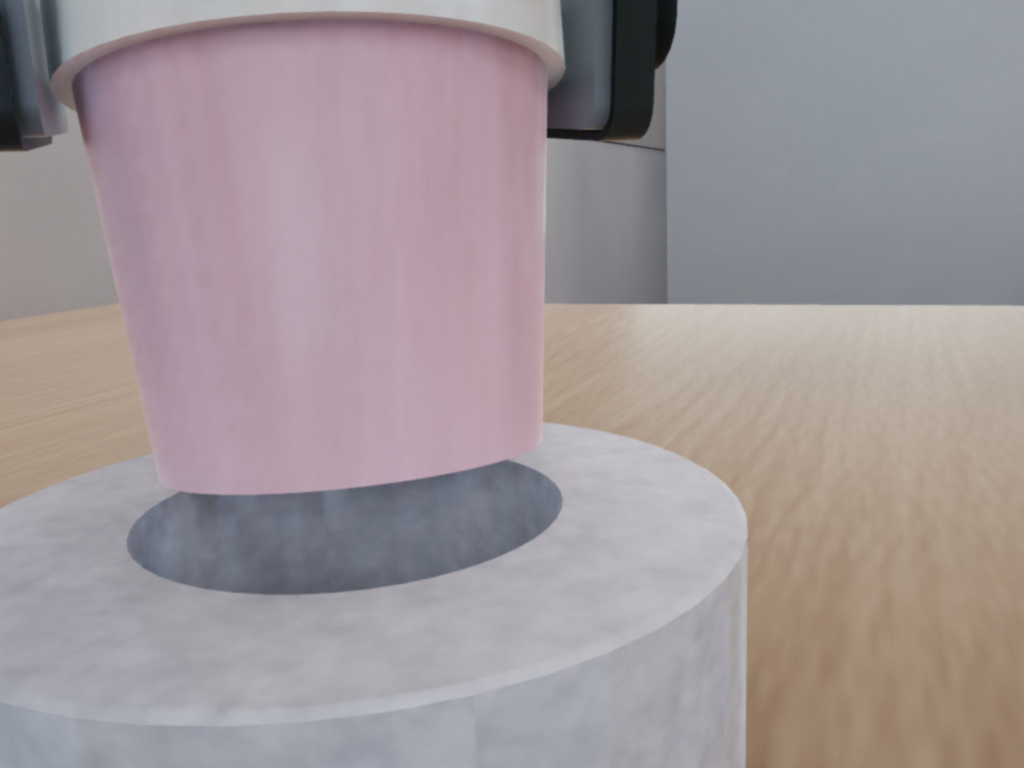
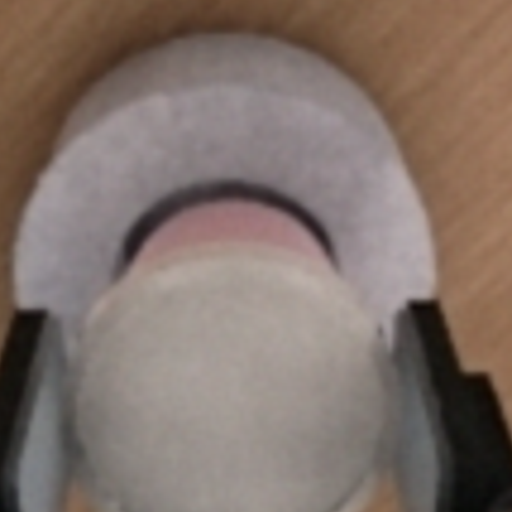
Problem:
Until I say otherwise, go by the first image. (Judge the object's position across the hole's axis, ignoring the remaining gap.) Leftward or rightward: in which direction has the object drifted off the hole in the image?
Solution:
Rightward
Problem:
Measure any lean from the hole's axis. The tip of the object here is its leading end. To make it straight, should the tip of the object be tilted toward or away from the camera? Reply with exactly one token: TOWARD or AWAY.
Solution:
AWAY
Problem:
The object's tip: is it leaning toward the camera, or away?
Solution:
toward
